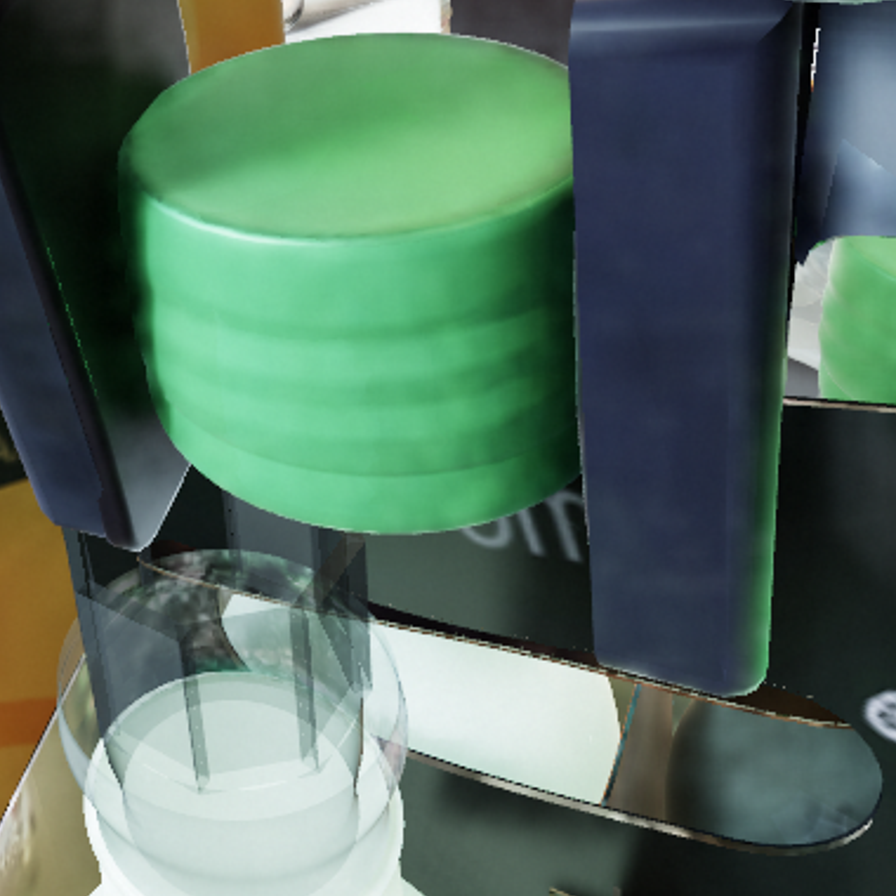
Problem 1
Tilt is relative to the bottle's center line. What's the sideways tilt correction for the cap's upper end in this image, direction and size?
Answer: Right, 2°

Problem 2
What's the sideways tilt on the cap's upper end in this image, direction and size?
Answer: Left, 2°

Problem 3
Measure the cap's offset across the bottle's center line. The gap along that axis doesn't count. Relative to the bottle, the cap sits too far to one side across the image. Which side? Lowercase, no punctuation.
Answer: right

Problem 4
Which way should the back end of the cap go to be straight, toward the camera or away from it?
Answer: Away from the camera, by 4°.

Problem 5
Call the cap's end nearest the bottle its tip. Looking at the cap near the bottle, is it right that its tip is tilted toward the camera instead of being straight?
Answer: No

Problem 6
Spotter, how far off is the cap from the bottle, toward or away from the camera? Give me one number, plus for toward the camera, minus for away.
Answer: +5.3 mm
